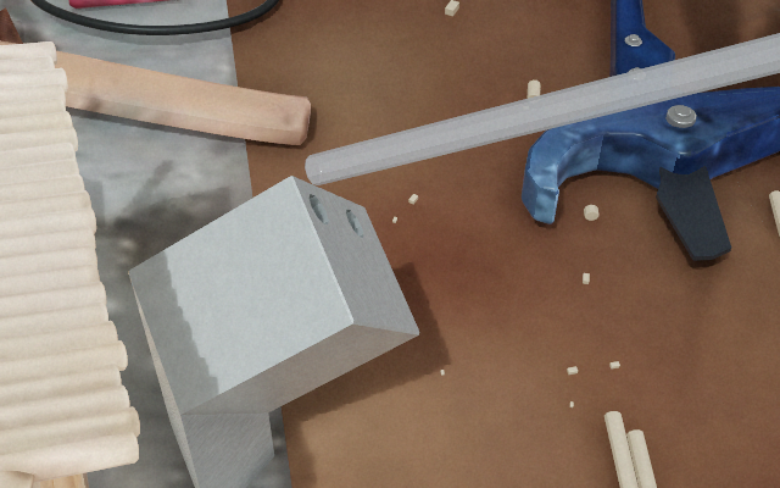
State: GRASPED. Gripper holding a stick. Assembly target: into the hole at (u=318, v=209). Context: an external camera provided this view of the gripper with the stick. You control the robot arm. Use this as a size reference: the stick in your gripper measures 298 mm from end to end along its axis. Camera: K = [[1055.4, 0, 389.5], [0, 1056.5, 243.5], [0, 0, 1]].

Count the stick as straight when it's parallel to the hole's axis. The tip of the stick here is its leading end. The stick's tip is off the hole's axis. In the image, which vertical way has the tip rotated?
Up

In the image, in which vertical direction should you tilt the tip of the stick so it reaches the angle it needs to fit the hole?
Down

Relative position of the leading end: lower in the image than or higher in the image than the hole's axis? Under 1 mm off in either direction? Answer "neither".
Higher

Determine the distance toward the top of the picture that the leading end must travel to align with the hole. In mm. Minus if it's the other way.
-8.3

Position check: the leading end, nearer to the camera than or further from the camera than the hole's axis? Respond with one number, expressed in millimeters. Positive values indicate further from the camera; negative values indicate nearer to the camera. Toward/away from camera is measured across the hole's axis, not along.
+6.5

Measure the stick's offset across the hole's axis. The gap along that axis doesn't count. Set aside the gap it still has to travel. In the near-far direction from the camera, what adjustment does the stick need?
Move it nearer the camera.

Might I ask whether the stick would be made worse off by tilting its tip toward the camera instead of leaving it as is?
No

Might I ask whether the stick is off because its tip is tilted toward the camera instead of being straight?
No
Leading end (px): (312, 170)
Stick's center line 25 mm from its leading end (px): (409, 146)
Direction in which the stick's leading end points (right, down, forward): [-0.88, 0.18, 0.44]
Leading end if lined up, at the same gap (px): (323, 206)
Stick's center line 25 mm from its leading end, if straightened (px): (405, 116)
